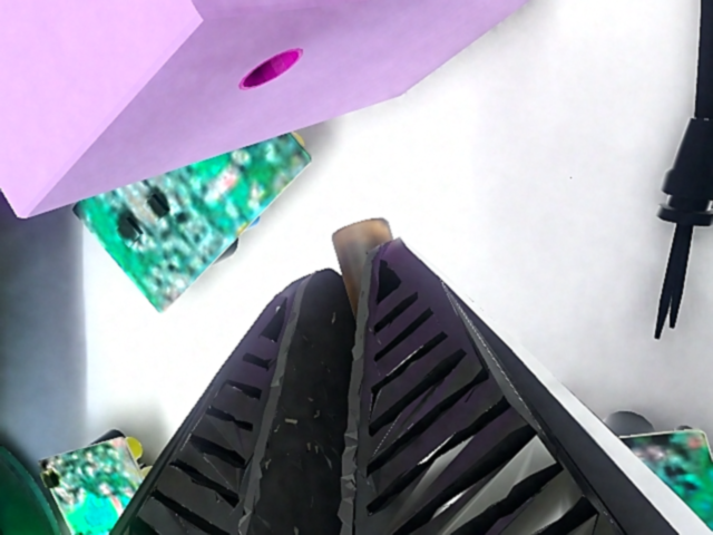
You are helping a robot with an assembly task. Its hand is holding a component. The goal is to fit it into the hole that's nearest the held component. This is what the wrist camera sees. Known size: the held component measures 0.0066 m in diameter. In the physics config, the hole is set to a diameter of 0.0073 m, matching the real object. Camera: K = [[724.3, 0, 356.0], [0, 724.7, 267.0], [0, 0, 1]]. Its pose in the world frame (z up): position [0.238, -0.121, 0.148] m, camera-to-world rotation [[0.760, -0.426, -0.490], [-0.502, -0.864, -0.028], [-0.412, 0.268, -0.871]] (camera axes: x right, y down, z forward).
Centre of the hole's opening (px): (271, 69)
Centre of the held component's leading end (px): (359, 227)
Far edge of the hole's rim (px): (275, 76)
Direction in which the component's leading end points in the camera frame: [-0.28, -0.95, 0.16]
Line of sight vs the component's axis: 78°
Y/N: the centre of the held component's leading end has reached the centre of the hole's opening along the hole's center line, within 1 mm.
No
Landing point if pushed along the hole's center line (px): (265, 66)
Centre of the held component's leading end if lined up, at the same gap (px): (361, 226)
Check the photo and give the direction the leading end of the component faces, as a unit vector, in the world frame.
[0.11, 0.95, -0.28]
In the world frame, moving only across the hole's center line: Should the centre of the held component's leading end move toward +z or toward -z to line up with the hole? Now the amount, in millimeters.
-z, 2 mm
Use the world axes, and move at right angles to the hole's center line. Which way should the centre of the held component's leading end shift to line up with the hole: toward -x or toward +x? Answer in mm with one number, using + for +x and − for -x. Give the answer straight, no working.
-1
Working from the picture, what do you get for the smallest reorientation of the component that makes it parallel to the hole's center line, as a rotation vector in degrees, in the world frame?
[16, 0, 6]
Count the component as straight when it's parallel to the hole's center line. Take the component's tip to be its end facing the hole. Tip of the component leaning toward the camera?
No
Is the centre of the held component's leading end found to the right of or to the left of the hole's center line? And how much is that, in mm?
0 mm
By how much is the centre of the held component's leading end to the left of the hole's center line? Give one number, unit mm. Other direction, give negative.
0
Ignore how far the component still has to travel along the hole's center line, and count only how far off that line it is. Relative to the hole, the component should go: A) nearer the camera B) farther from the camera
B
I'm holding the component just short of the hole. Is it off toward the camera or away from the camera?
It's off toward the camera.
